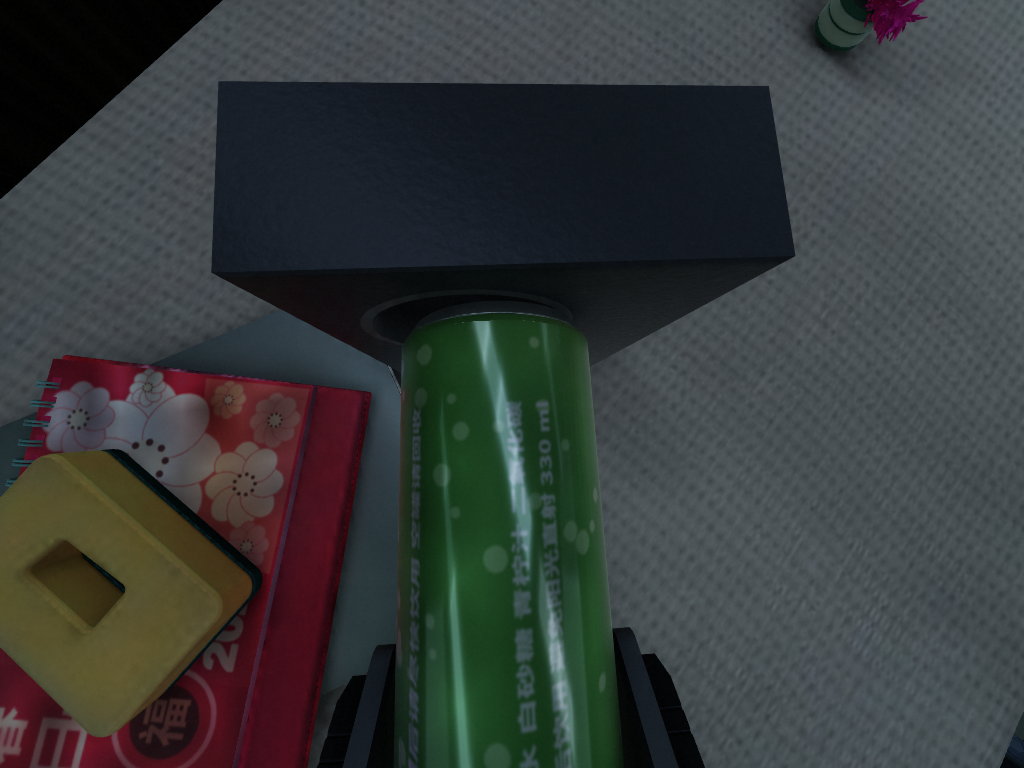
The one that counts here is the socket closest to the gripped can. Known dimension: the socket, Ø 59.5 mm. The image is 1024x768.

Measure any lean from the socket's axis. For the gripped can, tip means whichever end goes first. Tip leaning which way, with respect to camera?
Away from the camera.
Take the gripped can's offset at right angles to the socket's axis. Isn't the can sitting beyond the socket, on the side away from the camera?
No
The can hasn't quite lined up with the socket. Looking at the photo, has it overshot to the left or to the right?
It has overshot to the right.
